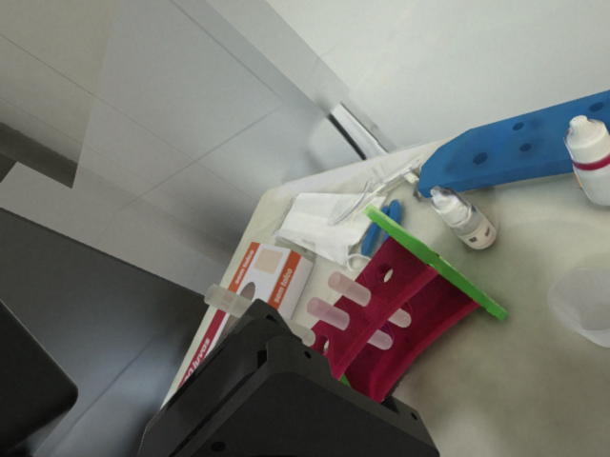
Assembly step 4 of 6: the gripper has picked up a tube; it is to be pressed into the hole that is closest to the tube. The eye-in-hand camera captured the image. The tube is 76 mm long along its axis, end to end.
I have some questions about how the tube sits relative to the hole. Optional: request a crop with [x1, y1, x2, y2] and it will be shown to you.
[280, 290, 380, 390]
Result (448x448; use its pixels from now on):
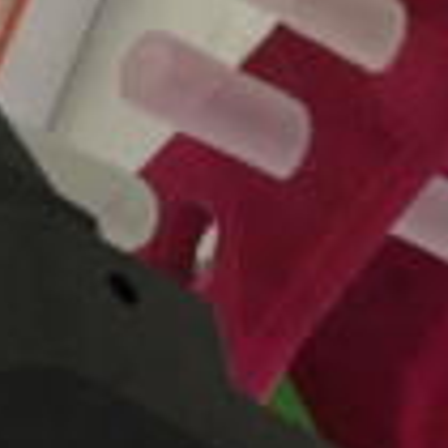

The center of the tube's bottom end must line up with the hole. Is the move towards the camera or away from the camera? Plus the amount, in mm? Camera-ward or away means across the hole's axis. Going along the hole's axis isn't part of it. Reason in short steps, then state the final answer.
Leading end at (146, 224), hole at (182, 241)
Gap along the axis ≈ 10.0 mm
Pushed straight in, it lands at (195, 246)
Its miss has a component of 14.4 px towards the camera
Scale that way ≈ 4.63 px/mm
Offset = 14.4 / 4.63 = 3.1 mm
Final answer: away, 3.1 mm

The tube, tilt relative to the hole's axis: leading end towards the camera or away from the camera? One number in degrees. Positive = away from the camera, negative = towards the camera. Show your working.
If it were straight, the tube would be seen about 50° from end-on
It's seen about 51° from end-on
Its back end leans 51 - 50 = 1° away from the camera, so its leading end points towards the camera
Final answer: -1
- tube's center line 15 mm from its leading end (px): (69, 189)
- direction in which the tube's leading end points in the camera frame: [0.72, 0.49, 0.48]
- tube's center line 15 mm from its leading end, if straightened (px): (69, 190)
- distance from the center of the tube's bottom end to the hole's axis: 3.1 mm
